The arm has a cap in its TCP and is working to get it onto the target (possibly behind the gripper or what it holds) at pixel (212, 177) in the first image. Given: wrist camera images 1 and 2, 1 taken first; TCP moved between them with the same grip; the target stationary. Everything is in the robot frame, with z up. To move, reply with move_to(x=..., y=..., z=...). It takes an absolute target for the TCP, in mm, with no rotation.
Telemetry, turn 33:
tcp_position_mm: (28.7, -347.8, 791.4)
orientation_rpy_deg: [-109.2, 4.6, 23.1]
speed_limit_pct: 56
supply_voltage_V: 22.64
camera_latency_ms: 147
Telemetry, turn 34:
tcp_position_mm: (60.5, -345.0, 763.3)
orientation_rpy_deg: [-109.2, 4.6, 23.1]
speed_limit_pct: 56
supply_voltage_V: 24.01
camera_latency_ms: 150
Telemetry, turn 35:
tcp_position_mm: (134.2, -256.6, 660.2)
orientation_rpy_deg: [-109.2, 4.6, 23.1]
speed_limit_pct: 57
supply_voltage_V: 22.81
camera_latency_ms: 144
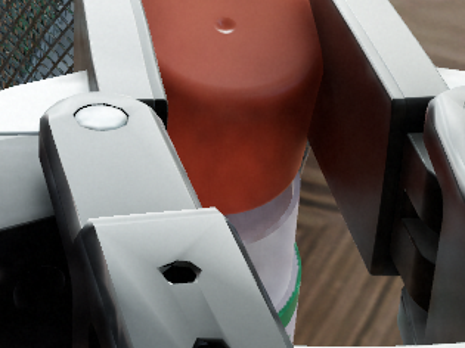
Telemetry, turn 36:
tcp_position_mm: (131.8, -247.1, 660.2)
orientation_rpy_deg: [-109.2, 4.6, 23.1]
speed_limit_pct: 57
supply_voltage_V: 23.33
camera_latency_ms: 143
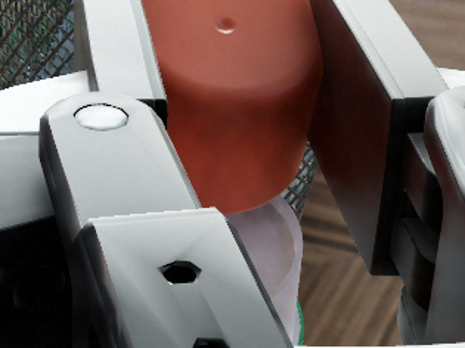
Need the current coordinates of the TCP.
(131.8, -247.1, 660.2)
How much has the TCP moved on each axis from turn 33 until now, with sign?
(103.1, 100.7, -131.2)
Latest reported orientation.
[-109.2, 4.6, 23.1]
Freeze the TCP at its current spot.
move_to(x=131.8, y=-247.1, z=660.2)
